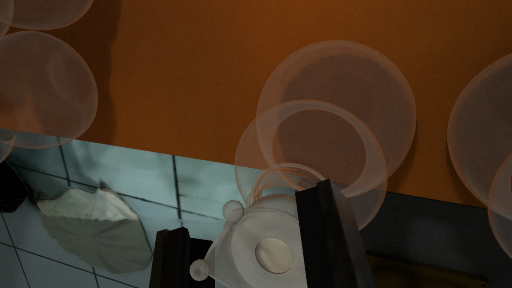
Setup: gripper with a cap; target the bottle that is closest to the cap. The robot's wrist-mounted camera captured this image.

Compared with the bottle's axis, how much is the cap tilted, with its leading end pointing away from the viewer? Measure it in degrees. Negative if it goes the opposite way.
14

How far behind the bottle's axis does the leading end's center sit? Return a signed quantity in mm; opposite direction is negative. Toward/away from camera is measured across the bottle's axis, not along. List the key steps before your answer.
Leading end at [284, 238], bottle at [285, 220]
Gap along the axis ≈ 8.1 mm
Pushed straight on, it lands at [290, 226]
Its miss has a component of 3.5 px away from the viewer
Scale that way ≈ 1.78 px/mm
Offset = 3.5 / 1.78 = 2.0 mm
=> 2.0

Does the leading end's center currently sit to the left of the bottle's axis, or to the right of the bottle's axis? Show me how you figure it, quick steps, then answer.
Leading end at [284, 238], bottle at [285, 220]
Gap along the axis ≈ 8.1 mm
Pushed straight on, it lands at [290, 226]
Its miss has a component of 6.9 px to the right
Scale that way ≈ 2.39 px/mm
Offset = 6.9 / 2.39 = 2.9 mm
=> Right
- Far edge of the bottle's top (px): [272, 248]
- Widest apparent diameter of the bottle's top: 87 px
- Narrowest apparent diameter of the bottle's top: 66 px
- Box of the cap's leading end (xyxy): [241, 193, 332, 281]
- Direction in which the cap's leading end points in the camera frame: [0.34, -0.20, 0.92]
